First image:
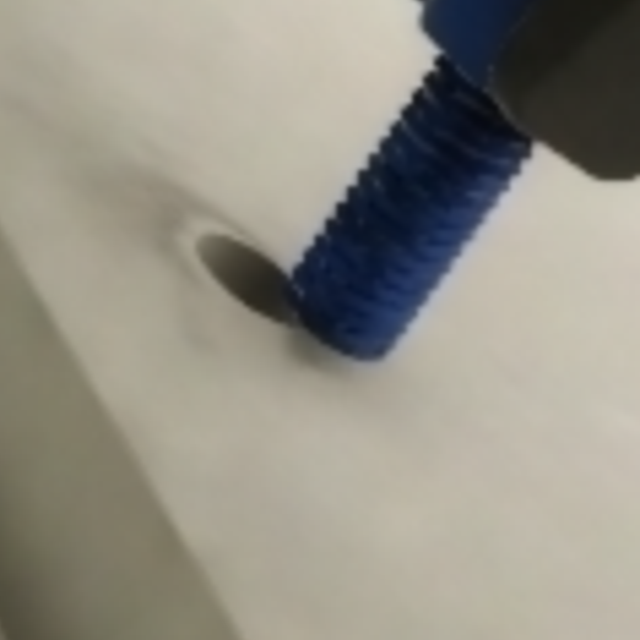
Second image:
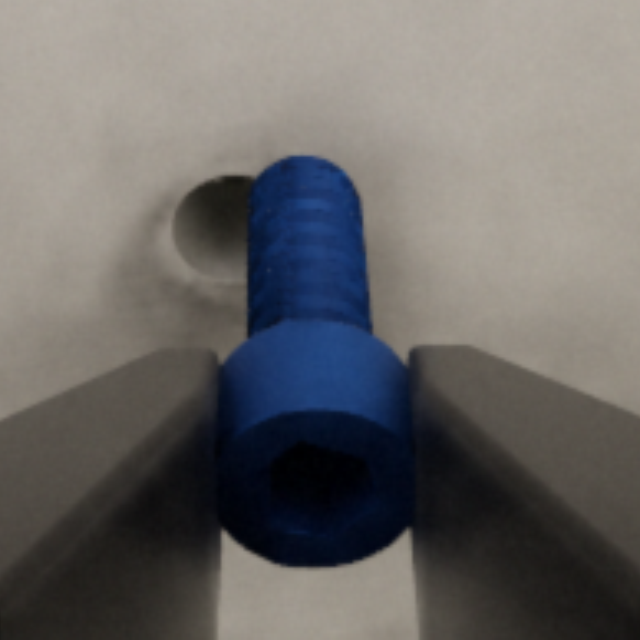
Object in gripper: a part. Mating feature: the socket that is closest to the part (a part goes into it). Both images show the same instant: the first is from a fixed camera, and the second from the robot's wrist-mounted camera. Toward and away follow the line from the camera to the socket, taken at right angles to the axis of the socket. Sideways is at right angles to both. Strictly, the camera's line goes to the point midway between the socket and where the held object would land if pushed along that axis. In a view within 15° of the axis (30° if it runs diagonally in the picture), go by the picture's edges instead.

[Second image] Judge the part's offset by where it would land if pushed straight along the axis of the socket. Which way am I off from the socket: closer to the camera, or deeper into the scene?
Closer to the camera.
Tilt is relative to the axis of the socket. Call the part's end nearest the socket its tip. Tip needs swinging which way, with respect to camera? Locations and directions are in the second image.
Away from the camera.
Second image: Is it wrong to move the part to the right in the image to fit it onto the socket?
Yes
